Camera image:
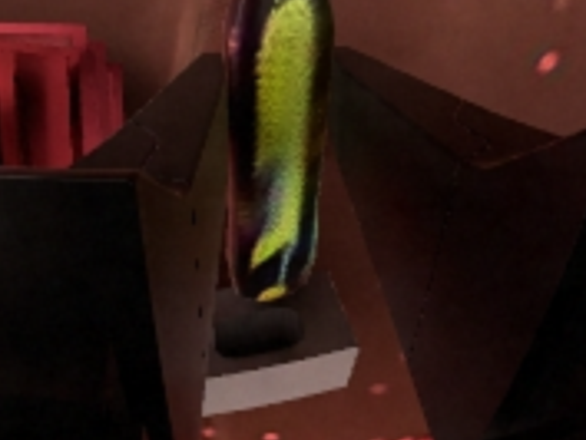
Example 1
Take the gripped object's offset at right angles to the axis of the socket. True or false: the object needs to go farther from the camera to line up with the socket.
False
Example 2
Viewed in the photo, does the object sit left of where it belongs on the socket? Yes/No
No
